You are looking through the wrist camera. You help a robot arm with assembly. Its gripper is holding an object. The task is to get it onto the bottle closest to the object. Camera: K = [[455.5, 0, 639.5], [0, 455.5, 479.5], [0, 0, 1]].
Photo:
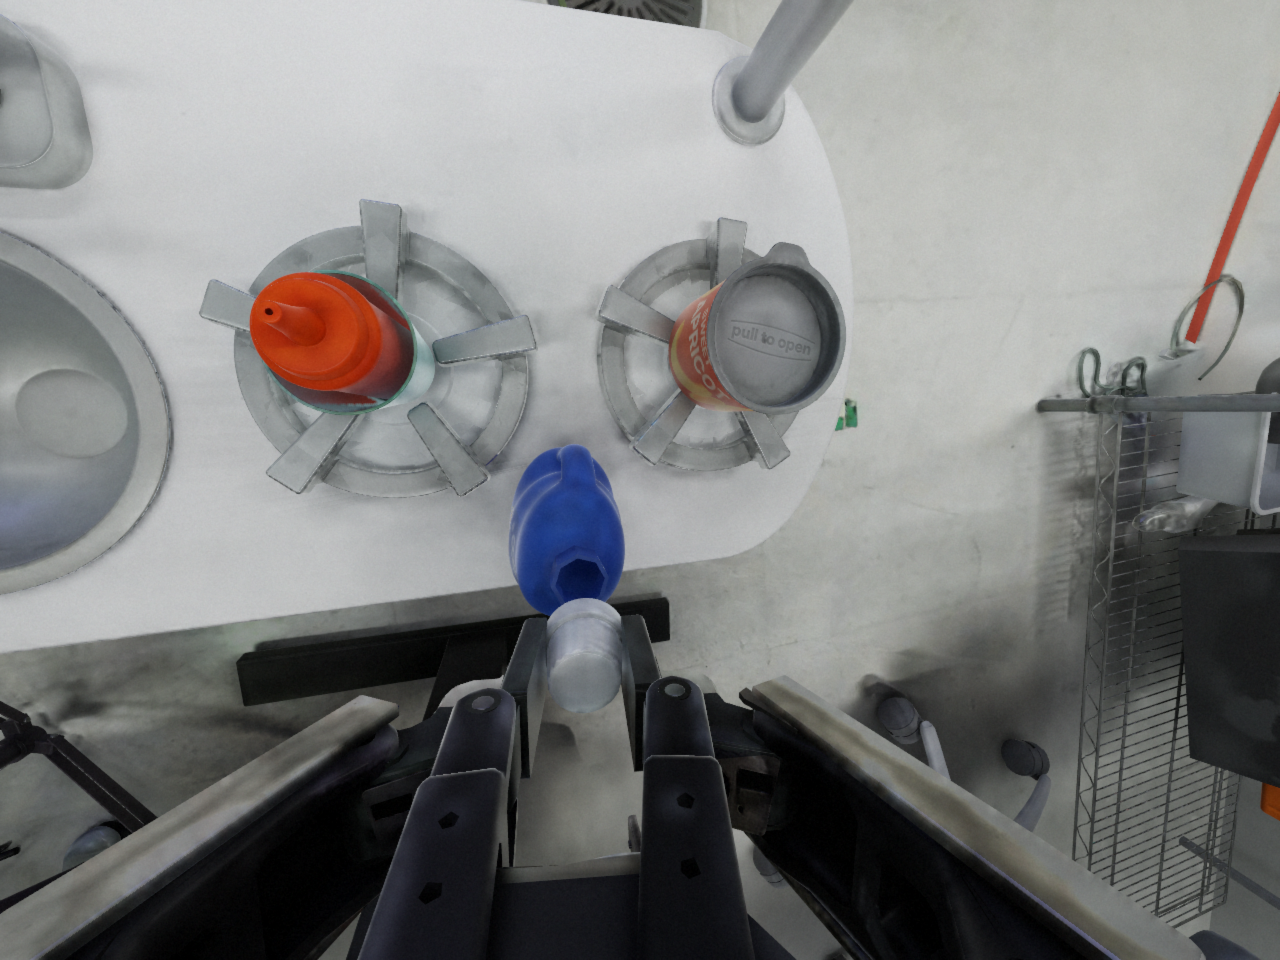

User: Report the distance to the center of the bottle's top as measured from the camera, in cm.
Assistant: 15.9 cm
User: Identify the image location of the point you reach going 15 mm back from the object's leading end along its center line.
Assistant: (584, 663)
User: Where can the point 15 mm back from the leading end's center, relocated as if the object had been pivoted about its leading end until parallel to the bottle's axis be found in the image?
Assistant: (591, 659)
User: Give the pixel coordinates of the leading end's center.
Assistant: (584, 634)
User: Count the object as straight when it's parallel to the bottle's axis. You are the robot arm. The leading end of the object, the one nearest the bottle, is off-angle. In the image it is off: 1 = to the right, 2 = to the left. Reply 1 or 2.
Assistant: 1
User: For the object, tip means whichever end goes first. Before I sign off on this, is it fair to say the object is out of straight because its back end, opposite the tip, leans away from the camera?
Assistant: Yes
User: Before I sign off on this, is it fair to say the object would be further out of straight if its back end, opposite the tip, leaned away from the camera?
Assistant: Yes
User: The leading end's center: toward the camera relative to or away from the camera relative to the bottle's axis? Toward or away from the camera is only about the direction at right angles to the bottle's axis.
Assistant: Away
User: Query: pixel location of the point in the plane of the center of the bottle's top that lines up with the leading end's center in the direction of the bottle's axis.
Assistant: (579, 612)
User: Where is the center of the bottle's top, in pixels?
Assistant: (580, 582)
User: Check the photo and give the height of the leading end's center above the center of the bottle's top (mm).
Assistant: 15.8
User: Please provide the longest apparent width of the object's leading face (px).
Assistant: 81
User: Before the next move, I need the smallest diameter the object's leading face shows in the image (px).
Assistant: 72
